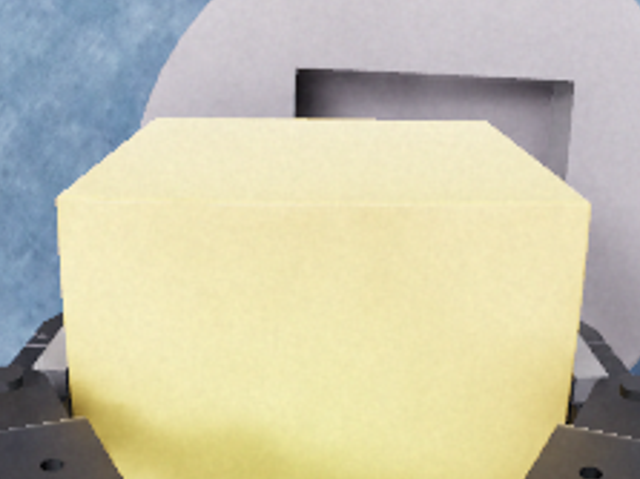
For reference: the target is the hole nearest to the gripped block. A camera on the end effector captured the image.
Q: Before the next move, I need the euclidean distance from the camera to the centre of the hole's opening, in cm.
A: 21.1 cm

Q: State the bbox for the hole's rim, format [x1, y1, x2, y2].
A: [283, 67, 574, 343]

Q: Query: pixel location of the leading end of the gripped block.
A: (319, 278)

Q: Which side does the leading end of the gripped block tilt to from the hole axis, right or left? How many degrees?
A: 0.2° left

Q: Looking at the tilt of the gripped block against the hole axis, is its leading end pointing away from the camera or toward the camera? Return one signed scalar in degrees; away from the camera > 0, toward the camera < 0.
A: -0.4

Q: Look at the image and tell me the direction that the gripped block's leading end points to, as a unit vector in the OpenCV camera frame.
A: [0.05, -0.15, 0.99]

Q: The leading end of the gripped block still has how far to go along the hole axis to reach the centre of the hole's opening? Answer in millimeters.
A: Unclear at this size: probably 26 to 48 mm. A closer look would settle it.

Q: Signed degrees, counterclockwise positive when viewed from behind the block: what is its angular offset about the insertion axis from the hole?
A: +1.8

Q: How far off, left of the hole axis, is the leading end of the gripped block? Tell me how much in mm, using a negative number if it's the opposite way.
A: 28.0

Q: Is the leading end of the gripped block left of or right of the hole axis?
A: Left

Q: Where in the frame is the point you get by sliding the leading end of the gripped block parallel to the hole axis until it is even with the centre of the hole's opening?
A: (319, 237)
